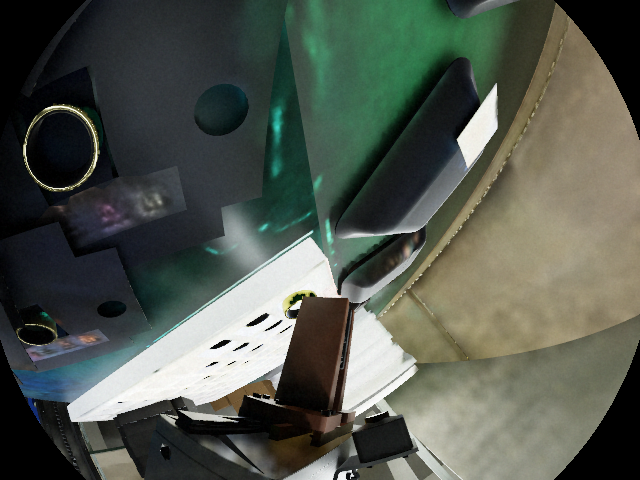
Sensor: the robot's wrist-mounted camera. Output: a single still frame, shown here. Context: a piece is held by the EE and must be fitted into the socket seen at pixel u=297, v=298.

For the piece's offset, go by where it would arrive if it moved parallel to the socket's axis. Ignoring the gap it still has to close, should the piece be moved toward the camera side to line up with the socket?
No
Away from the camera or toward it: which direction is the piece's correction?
Away from the camera.
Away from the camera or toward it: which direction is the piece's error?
Toward the camera.
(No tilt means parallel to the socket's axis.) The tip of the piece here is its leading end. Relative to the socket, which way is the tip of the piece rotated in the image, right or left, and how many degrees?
Right, 9 degrees
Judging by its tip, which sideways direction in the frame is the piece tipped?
Right
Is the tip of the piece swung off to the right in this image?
Yes.
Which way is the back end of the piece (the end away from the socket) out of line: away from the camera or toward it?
Toward it
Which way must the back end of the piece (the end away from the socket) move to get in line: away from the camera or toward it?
Away from the camera
